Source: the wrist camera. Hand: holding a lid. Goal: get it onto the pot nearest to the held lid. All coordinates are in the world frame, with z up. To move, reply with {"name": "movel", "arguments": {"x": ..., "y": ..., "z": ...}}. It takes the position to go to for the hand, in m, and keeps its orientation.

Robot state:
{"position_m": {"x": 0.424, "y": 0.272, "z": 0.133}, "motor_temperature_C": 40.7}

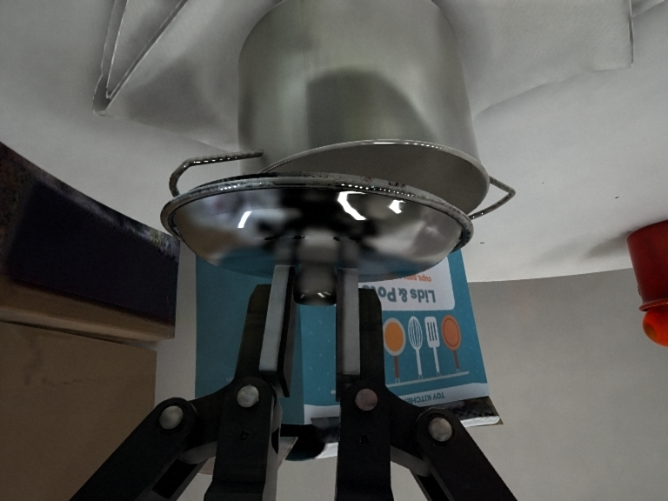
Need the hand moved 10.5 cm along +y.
{"name": "movel", "arguments": {"x": 0.424, "y": 0.377, "z": 0.133}}
